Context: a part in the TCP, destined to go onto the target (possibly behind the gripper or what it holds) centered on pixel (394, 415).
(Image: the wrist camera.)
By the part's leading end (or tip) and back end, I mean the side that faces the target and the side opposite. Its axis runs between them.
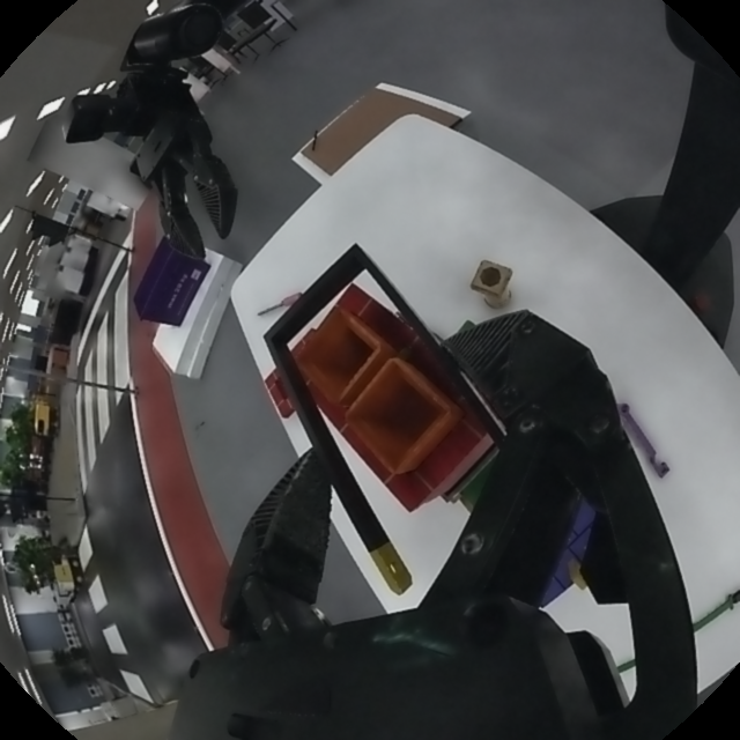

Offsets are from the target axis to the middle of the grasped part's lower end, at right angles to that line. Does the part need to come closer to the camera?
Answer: Yes.
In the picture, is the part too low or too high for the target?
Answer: It's too high in the picture.
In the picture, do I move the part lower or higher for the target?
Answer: Move it lower in the picture.
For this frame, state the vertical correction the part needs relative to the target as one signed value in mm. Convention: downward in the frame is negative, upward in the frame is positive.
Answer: -2.5 mm
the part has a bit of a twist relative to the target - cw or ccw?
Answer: cw
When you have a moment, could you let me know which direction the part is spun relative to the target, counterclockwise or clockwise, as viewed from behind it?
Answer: Clockwise
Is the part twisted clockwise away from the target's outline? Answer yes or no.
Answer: Yes
